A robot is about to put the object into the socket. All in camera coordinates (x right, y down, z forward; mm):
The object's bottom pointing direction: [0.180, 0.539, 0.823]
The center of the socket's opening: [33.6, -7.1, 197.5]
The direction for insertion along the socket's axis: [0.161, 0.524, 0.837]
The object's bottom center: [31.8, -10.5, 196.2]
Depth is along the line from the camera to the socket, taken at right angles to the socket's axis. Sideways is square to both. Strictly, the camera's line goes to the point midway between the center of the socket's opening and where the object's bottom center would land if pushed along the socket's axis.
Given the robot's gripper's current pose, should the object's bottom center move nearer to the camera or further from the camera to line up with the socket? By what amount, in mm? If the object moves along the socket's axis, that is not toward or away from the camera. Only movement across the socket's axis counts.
2.1 mm nearer
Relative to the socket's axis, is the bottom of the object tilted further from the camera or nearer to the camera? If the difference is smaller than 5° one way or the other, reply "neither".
neither
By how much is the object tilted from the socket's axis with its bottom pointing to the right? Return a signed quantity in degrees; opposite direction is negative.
1
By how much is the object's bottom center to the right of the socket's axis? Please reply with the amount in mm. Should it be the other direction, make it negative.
-1.4
